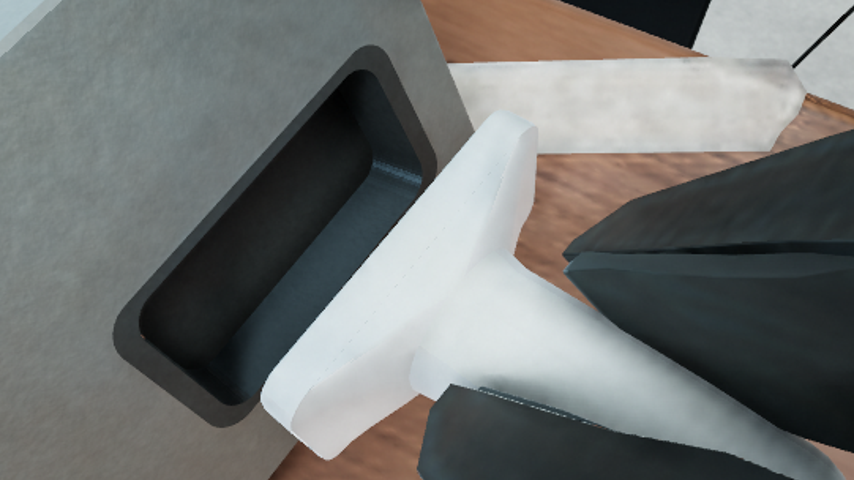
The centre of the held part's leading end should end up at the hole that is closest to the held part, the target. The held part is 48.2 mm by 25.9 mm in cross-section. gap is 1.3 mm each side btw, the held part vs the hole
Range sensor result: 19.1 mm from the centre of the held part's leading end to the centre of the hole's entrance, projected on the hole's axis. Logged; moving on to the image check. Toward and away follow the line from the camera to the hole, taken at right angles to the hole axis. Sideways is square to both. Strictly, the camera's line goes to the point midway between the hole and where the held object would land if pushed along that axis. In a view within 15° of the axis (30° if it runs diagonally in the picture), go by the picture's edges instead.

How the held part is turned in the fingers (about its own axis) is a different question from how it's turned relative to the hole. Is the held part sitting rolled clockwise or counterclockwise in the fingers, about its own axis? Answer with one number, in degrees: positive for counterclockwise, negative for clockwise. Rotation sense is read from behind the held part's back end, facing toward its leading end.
0
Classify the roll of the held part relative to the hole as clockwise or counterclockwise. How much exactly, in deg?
0°
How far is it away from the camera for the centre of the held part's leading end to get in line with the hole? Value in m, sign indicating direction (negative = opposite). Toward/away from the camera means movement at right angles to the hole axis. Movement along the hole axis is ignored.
-0.0005
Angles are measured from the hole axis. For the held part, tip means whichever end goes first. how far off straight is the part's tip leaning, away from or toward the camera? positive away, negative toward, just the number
-16°
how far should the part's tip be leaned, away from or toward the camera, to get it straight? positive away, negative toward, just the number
+16°
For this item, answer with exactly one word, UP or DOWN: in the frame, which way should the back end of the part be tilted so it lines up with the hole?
UP
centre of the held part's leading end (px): (398,278)
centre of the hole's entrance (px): (299,241)
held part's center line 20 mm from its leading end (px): (528,367)
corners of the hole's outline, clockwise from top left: (365,55), (429,180), (237,415), (124,324)
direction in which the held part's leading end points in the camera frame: [-0.73, -0.50, 0.47]
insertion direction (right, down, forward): [-0.64, -0.32, 0.69]
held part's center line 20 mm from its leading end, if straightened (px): (526,343)
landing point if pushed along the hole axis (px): (307,231)
